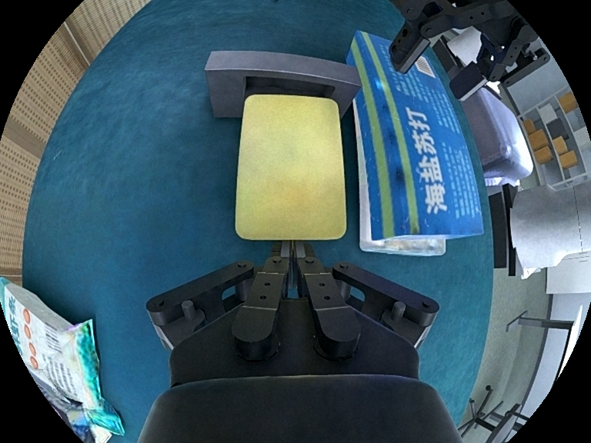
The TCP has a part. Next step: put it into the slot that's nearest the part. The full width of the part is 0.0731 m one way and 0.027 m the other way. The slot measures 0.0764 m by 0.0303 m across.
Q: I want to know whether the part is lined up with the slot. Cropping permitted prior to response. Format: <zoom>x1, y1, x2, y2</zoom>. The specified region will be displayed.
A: <zoom>140, 0, 430, 290</zoom>
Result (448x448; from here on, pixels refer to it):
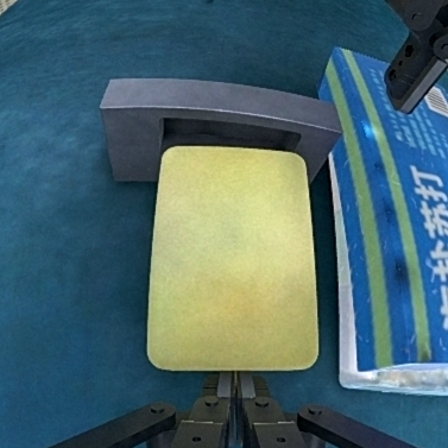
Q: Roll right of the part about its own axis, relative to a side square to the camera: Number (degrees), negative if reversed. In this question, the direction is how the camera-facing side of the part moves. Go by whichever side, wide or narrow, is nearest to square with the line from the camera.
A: 5
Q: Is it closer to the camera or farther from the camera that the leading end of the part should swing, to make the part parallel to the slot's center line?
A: farther
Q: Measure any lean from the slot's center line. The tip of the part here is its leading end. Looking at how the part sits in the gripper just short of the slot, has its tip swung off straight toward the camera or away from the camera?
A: Its tip has swung 4° toward the camera.
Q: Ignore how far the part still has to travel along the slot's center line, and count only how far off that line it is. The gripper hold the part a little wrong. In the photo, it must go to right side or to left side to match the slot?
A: Left side
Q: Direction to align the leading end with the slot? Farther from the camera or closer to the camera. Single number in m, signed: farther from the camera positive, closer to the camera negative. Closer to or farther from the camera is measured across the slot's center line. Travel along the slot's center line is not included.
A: -0.0029
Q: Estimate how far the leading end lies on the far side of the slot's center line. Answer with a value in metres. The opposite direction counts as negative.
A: 0.0029
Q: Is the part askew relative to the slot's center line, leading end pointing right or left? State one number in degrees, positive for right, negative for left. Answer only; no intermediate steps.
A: 0
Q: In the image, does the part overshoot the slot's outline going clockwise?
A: No.
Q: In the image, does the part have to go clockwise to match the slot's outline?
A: Yes.
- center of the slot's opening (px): [228, 141]
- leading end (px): [233, 161]
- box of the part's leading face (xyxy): [169, 144, 299, 178]
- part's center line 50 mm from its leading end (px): [232, 243]
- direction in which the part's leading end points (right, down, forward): [0.00, -0.99, 0.10]
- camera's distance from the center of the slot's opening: 19.1 cm
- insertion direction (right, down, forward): [-0.01, -0.98, 0.17]
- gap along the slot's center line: 0.0127 m
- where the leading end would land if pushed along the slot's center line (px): [233, 145]
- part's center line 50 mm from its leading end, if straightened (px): [233, 239]
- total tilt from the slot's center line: 4°
